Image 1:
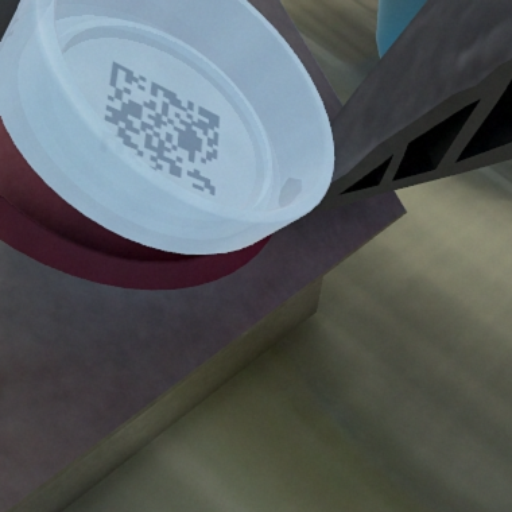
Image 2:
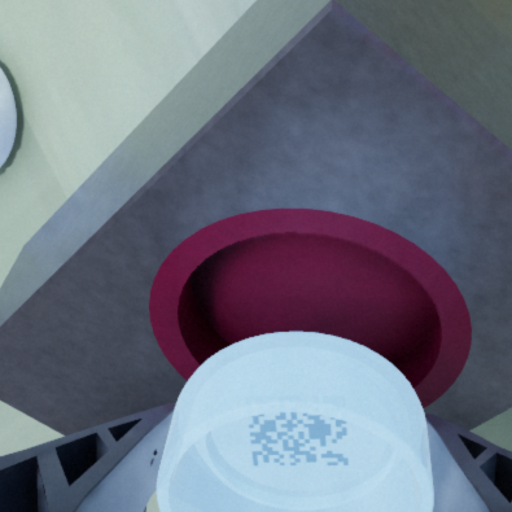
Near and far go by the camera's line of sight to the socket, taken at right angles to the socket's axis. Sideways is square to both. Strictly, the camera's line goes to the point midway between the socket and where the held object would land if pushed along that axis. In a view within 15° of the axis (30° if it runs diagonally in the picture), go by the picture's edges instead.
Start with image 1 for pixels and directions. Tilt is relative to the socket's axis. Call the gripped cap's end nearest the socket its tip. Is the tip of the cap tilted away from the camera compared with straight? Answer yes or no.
no
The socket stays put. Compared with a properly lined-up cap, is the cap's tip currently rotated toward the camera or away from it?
The tip is rotated 8° toward the camera.
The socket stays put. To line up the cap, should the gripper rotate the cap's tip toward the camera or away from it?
Rotate the tip 8° away from the camera.
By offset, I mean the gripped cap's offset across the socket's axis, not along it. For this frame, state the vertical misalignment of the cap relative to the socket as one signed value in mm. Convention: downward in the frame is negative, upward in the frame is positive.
-2.1 mm
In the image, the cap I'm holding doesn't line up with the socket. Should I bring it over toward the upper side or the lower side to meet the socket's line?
upper
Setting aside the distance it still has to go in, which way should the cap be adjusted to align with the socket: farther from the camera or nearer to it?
Farther
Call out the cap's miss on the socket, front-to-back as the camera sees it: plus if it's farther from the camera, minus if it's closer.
-4.3 mm
